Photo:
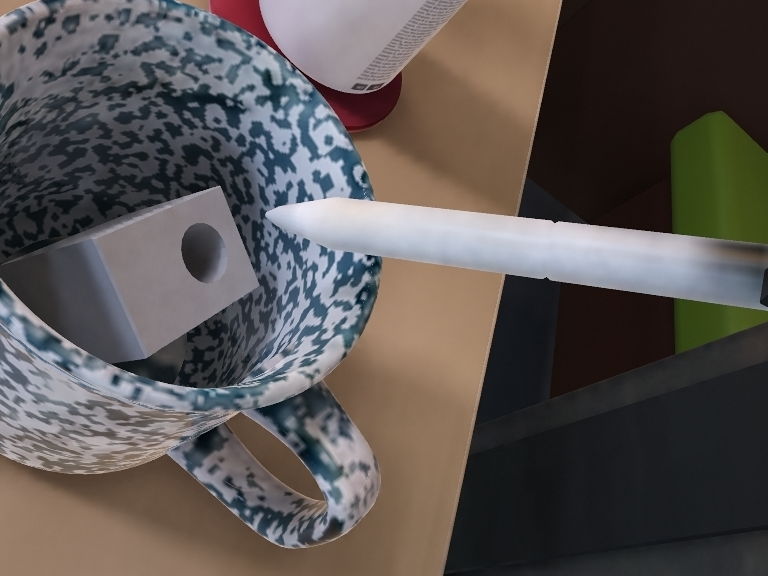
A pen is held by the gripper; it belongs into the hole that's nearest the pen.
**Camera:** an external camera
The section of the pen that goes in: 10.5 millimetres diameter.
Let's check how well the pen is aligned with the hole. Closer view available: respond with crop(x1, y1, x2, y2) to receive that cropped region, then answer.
crop(100, 10, 460, 370)
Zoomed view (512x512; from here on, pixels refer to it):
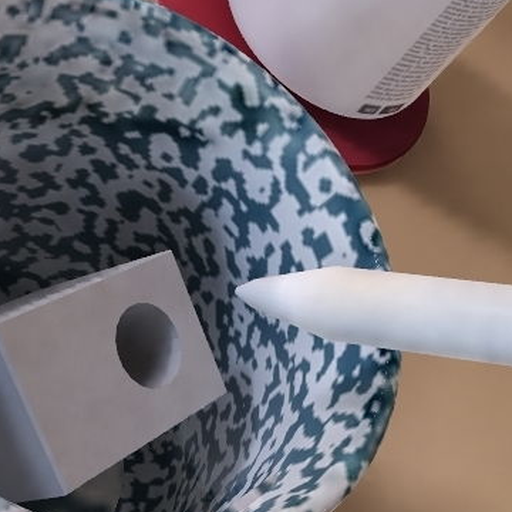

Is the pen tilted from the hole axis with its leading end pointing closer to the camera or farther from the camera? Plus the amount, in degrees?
Closer, 6°

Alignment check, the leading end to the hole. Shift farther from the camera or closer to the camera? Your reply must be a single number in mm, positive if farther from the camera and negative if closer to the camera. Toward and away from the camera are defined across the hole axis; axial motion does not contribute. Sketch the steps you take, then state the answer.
Leading end at [237, 291], hole at [149, 345]
Gap along the axis ≈ 24.3 mm
Pushed straight in, it lands at [123, 321]
Its miss has a component of 18.7 px closer to the camera
Scale that way ≈ 4.55 px/mm
Offset = 18.7 / 4.55 = 4.1 mm
So: 4.1

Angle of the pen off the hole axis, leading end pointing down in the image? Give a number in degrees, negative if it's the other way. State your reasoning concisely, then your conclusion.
Leading end at [237, 291]
30 mm back along its center line: [426, 314]
If it were straight, that would be at [408, 246]
The difference has a component of 71.4 px down in the image
At about 7.52 px/mm, that's 71.4 / 7.52 = 9.5 mm
Its rear end leans asin(9.5 / 30) = 18° that way, so its leading end points up in the image
So: -18
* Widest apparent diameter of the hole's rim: 88 px
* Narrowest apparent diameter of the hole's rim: 63 px
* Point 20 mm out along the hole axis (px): [241, 323]
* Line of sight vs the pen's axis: 58°
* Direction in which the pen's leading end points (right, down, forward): [-0.91, -0.14, 0.38]
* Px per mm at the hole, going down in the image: 6.2
